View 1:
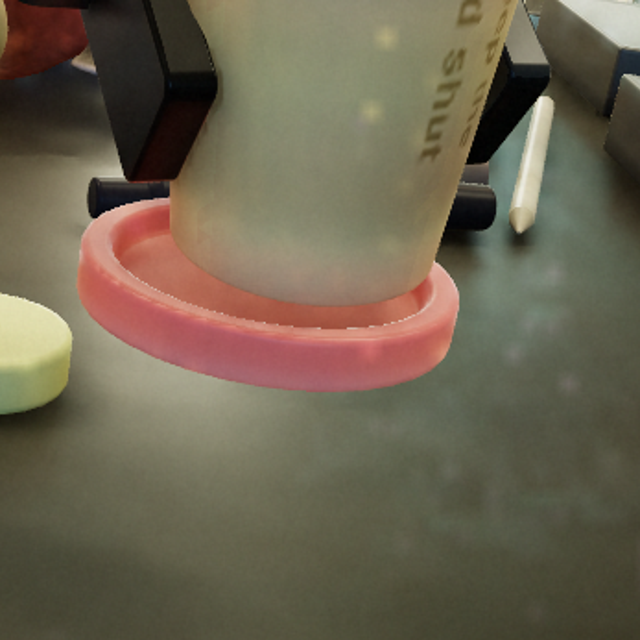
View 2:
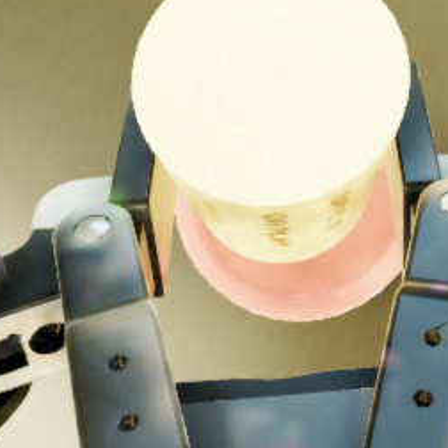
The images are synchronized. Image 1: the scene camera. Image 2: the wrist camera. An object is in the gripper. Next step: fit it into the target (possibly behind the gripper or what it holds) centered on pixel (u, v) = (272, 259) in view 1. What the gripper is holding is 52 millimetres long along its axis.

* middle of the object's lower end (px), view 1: [301, 240]
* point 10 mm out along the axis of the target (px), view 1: [283, 192]
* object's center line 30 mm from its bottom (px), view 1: [335, 35]
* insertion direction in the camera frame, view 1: [-0.16, 0.90, 0.41]
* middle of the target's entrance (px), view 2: [299, 184]
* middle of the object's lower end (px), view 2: [282, 173]
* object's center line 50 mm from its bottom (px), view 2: [272, 75]
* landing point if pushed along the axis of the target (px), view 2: [284, 177]
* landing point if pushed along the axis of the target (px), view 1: [297, 264]

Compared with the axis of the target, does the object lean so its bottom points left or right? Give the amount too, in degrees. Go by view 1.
right, 0.8 degrees

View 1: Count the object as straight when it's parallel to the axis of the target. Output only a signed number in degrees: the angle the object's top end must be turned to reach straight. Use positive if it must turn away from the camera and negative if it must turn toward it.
8.1

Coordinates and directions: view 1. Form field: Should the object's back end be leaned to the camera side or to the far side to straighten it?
The back end should be leaned 8.1° to the far side.

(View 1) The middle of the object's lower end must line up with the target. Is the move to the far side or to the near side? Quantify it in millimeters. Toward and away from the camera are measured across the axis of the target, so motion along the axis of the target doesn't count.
far side, 0.1 mm

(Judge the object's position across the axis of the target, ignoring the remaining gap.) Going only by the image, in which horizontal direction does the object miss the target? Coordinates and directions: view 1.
Rightward

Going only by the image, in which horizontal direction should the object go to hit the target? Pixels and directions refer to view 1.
Leftward

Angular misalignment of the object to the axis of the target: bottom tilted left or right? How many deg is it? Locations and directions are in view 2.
left, 4.0 degrees

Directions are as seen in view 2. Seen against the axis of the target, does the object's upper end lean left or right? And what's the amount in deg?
right, 4.0 degrees

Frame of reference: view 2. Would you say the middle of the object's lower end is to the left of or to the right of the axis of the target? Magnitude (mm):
left, 3.3 mm

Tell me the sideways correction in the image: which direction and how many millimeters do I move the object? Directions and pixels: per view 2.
Right, 3.3 mm
